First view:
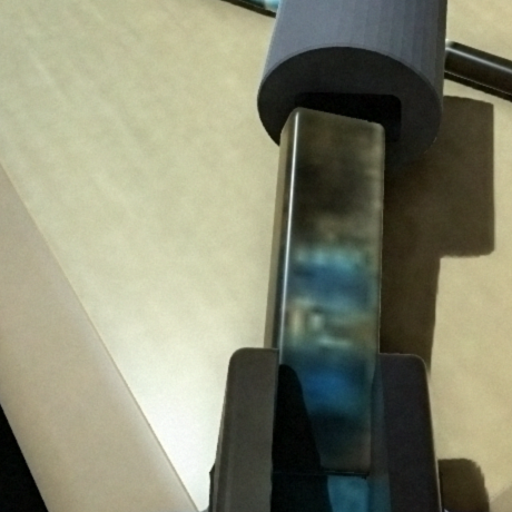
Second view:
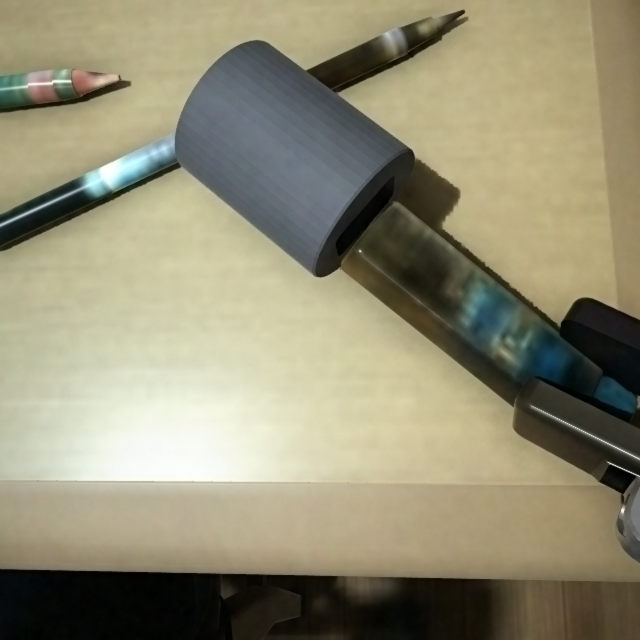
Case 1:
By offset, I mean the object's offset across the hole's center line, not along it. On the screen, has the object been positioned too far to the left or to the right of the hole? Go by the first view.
It has been positioned too far to the left.

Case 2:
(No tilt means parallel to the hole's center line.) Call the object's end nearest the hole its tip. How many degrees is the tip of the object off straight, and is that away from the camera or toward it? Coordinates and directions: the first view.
12.8°, toward the camera

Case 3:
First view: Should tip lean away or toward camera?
away

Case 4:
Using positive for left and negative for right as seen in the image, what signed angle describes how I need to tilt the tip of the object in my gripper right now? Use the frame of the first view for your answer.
-4.8°

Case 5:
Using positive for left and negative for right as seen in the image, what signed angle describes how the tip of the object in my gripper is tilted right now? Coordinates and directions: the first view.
4.8°

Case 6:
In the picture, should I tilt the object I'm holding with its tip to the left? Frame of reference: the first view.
No

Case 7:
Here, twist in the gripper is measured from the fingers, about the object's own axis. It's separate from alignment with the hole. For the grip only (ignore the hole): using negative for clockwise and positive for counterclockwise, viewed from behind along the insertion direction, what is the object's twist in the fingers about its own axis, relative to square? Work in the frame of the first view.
-12.0°

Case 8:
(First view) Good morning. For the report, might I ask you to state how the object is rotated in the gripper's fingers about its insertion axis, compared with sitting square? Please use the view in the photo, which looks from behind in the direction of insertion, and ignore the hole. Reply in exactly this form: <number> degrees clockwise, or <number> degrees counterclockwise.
12.0 degrees clockwise

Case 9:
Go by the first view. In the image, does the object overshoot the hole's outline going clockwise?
Yes.
